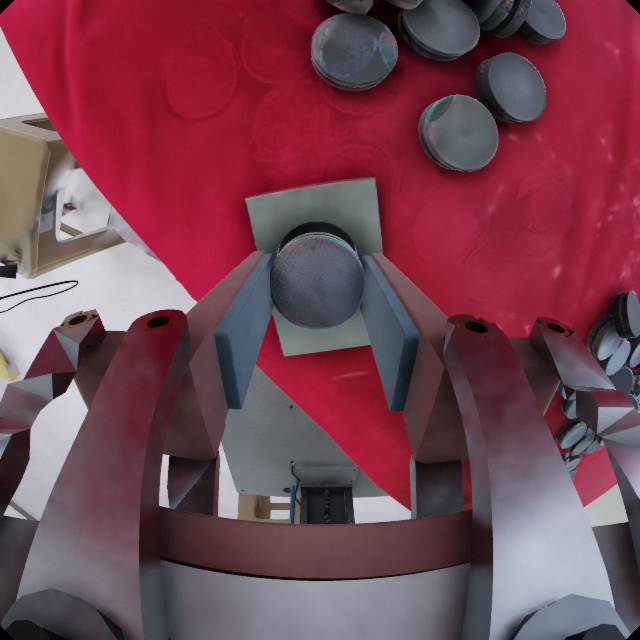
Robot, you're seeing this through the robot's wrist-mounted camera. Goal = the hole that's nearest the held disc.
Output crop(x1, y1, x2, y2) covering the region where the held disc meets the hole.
crop(240, 200, 420, 380)
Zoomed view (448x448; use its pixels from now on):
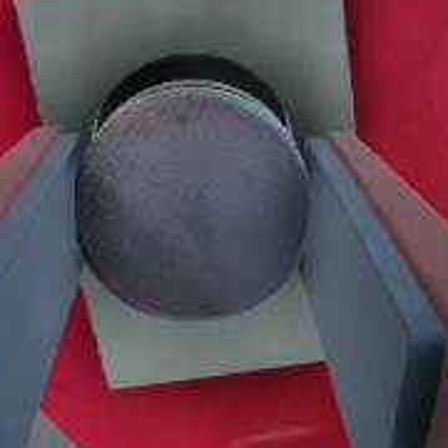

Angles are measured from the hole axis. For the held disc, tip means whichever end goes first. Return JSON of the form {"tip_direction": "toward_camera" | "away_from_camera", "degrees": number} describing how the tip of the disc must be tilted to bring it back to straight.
{"tip_direction": "toward_camera", "degrees": 6}

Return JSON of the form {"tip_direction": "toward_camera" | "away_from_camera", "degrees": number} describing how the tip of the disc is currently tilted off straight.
{"tip_direction": "away_from_camera", "degrees": 6}

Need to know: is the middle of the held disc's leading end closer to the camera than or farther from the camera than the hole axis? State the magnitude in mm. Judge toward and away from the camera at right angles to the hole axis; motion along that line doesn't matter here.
farther, 0.6 mm
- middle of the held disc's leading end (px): [192, 188]
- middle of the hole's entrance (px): [192, 153]
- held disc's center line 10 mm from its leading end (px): [192, 207]
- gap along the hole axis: 14.7 mm
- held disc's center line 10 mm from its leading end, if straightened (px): [193, 214]
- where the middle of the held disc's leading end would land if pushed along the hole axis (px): [192, 156]
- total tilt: 6°
